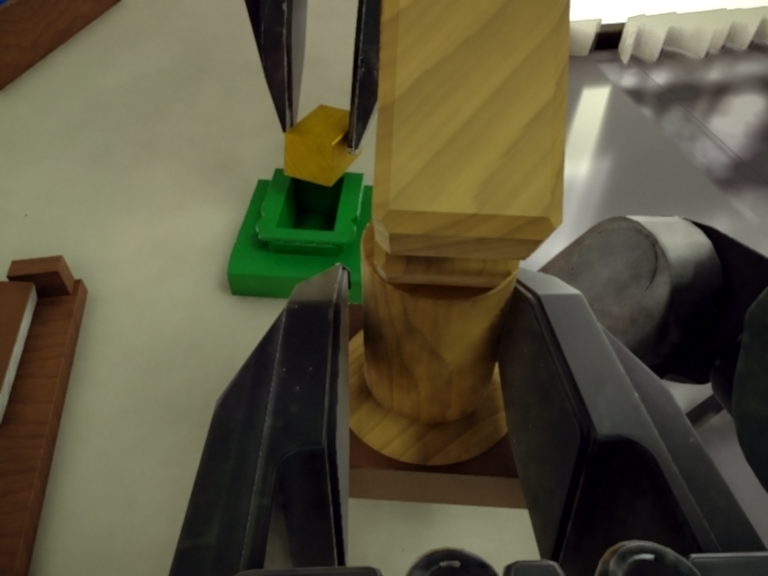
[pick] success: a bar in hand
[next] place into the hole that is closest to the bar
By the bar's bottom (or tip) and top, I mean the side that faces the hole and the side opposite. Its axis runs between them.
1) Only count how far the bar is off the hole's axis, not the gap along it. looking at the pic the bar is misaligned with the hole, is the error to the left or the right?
to the right
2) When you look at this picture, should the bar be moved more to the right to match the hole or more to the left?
left
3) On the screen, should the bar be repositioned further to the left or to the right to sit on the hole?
It should be repositioned further to the left.
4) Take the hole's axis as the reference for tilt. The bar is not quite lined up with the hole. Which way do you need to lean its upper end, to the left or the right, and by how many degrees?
To the left, 5°
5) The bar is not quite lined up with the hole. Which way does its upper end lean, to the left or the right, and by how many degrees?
To the right, 5°
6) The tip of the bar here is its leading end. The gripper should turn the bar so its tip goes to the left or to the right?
So the tip goes to the right.
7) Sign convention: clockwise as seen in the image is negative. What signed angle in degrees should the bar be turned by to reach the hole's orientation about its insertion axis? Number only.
16
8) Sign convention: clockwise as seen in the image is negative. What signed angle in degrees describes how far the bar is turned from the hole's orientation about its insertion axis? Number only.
-16
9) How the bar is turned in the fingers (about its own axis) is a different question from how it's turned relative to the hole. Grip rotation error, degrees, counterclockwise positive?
-16°
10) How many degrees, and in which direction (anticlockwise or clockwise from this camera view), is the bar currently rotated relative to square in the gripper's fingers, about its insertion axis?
16°, clockwise
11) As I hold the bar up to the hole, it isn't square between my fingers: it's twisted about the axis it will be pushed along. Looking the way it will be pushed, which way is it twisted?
Clockwise
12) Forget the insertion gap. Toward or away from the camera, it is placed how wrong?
Too far away from the camera
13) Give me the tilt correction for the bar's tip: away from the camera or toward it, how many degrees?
Away from the camera, 7°
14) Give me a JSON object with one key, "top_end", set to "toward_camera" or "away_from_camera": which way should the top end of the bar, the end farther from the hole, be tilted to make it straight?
{"top_end": "toward_camera"}
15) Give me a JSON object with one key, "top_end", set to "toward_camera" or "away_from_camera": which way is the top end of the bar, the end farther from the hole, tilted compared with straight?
{"top_end": "away_from_camera"}
